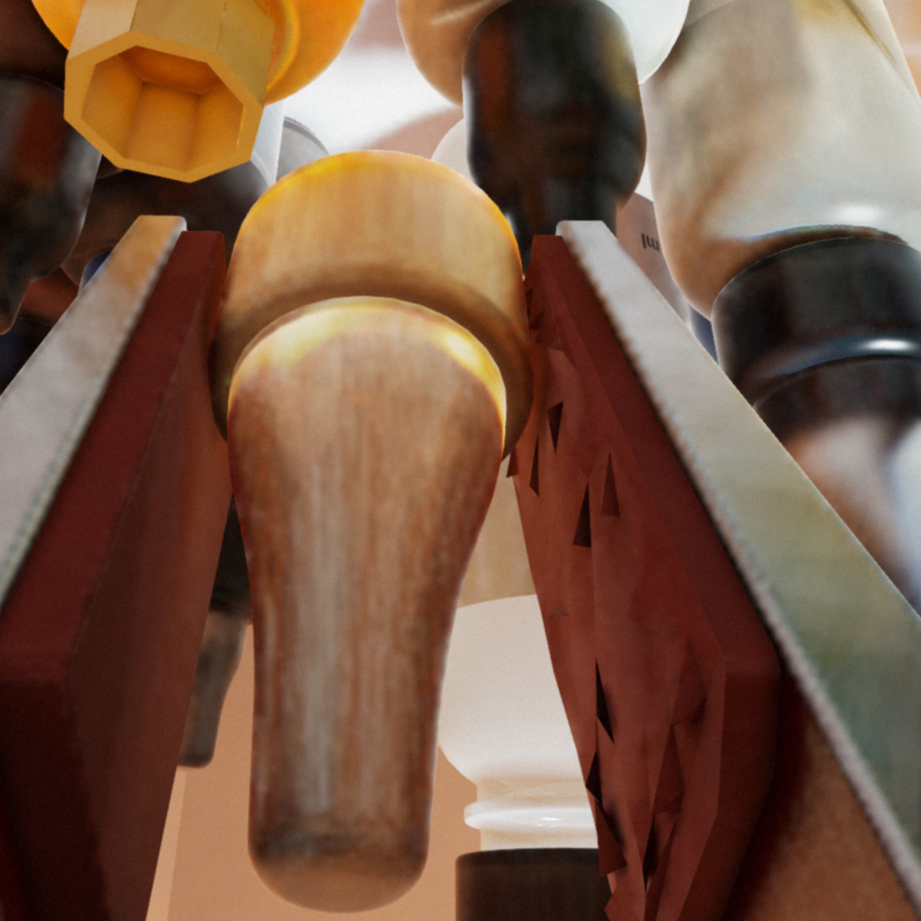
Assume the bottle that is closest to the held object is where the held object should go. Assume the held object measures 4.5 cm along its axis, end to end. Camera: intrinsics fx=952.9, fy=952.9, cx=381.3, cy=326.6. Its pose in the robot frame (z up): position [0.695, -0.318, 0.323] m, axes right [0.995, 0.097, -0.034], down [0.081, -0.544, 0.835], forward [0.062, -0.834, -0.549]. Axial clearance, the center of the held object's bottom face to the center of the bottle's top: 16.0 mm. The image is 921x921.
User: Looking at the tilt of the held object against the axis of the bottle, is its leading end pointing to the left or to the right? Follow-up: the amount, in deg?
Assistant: Right, 4°

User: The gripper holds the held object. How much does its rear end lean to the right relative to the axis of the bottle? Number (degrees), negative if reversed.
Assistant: -4

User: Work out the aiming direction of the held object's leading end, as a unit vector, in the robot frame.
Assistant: [0.03, -0.32, -0.95]

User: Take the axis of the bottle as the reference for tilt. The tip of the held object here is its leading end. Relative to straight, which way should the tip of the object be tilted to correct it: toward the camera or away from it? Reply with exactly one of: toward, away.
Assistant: toward

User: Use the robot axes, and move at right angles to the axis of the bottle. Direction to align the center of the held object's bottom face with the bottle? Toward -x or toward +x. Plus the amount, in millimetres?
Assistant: -x, 19 mm

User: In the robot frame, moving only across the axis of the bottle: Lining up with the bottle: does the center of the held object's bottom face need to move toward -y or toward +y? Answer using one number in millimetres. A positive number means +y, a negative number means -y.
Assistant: 0

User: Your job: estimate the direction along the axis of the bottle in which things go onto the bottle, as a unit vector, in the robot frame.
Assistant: [0.00, 0.00, -1.00]
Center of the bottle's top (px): (162,113)
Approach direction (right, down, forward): [0.03, -0.84, 0.55]
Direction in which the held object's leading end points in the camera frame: [0.03, -0.61, 0.79]
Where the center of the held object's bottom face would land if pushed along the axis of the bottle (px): (383,131)
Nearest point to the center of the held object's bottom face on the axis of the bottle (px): (129,258)
